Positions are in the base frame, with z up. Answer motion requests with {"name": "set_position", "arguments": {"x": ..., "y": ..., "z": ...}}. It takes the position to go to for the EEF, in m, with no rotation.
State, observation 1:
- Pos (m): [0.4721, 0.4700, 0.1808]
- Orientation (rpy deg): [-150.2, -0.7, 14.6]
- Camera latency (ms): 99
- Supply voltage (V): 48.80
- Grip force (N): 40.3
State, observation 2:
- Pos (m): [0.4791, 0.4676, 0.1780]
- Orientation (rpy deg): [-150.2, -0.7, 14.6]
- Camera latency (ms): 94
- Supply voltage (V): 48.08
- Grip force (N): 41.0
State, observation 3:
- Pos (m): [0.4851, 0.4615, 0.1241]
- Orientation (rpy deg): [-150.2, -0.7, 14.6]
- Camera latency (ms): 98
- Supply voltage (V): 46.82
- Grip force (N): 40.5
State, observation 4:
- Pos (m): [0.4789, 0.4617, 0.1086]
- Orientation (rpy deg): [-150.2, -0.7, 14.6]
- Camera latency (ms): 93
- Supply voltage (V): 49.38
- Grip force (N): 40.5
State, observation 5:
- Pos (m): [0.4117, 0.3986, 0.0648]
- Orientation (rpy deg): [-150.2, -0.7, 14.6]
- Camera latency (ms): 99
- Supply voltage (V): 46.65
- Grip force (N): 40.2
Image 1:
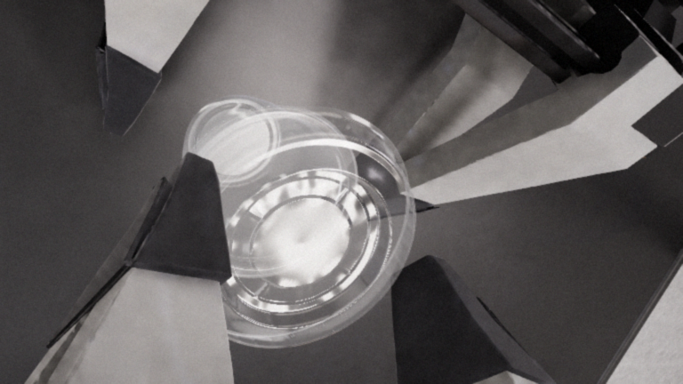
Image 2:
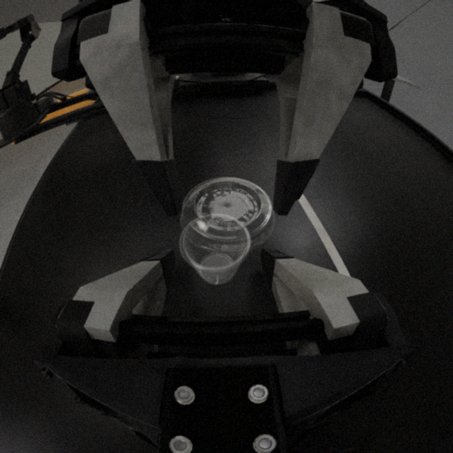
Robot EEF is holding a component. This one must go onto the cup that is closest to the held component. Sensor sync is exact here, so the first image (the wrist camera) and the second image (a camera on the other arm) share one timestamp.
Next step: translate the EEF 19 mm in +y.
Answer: {"name": "set_position", "arguments": {"x": 0.4117, "y": 0.4176, "z": 0.0648}}
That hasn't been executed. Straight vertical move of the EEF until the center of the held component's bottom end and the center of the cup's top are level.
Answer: {"name": "set_position", "arguments": {"x": 0.4117, "y": 0.3986, "z": 0.0380}}
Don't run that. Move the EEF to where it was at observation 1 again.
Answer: {"name": "set_position", "arguments": {"x": 0.4721, "y": 0.4700, "z": 0.1808}}
